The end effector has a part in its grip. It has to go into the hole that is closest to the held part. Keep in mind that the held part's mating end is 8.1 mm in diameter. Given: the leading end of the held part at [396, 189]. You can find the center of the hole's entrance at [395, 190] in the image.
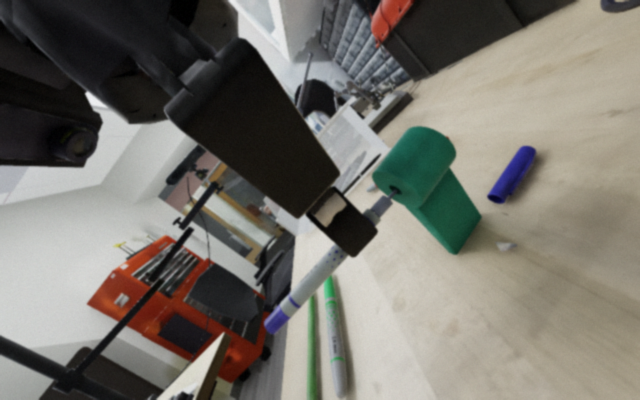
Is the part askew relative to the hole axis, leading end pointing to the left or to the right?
right
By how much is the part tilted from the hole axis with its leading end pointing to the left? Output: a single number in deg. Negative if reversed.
-5
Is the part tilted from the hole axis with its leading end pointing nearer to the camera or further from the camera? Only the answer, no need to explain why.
nearer
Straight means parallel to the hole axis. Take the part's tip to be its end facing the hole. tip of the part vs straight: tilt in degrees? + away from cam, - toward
-5°
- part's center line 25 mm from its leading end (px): [369, 219]
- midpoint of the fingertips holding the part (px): [359, 239]
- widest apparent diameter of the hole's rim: 15 px
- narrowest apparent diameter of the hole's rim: 5 px
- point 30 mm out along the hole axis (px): [366, 227]
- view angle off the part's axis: 73 deg
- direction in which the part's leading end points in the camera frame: [0.68, -0.73, 0.04]
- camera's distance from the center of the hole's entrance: 14.4 cm
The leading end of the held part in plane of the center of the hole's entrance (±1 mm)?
yes
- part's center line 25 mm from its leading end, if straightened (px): [372, 221]
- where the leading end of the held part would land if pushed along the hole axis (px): [396, 189]
